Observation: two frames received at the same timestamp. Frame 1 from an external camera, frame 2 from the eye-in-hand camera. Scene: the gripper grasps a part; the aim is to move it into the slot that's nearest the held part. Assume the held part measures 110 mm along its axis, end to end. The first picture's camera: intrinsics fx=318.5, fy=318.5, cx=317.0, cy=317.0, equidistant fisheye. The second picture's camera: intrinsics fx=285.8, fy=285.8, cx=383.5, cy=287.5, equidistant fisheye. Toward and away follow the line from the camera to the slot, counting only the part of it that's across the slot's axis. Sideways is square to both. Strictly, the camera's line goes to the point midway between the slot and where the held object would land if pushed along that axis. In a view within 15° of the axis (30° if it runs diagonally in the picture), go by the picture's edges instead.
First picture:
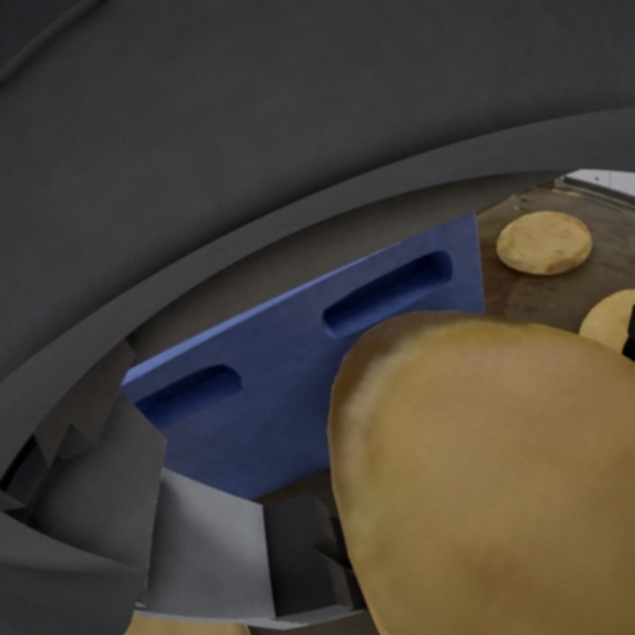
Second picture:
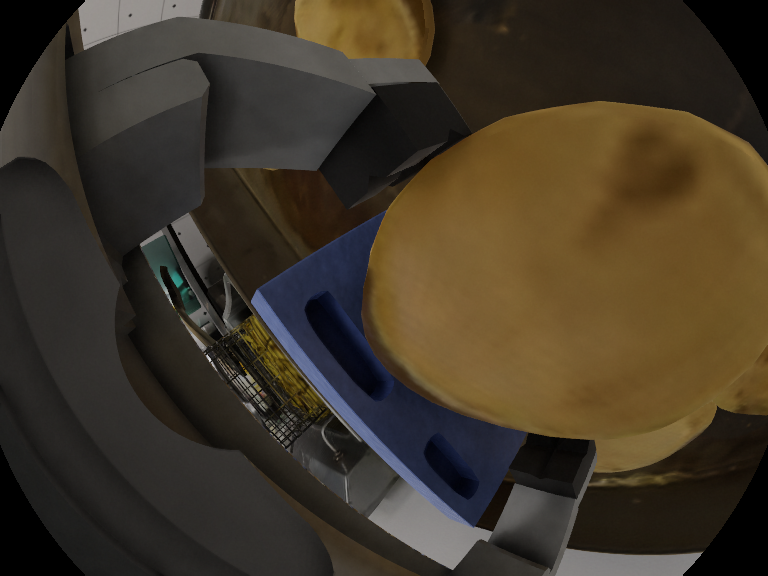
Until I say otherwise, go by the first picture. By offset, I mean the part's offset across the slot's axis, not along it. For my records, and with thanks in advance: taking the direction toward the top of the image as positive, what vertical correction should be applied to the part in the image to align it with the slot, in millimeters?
+11.1 mm
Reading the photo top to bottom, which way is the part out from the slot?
Toward the bottom
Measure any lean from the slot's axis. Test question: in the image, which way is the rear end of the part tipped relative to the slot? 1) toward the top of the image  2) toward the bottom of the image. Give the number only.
1
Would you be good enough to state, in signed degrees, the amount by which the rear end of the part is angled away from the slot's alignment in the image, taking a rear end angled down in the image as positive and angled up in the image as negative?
-4°
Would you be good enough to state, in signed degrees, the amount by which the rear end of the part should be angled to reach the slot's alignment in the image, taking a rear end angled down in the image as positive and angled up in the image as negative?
+4°
